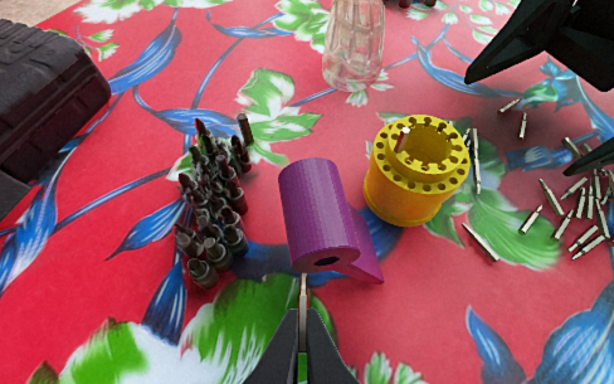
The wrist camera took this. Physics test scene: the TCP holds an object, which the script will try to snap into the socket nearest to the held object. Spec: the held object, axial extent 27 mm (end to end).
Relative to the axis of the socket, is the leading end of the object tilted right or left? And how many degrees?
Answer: 10 degrees right
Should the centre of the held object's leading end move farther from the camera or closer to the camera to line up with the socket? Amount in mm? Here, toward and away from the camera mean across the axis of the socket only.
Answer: 1.8 mm closer
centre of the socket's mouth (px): (326, 261)
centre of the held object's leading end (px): (303, 273)
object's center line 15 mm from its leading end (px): (303, 315)
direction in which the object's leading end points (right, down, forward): [0.00, -0.84, 0.55]
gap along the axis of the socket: 2.1 mm
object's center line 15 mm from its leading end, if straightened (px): (310, 314)
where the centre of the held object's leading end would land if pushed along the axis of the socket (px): (302, 267)
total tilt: 11 degrees
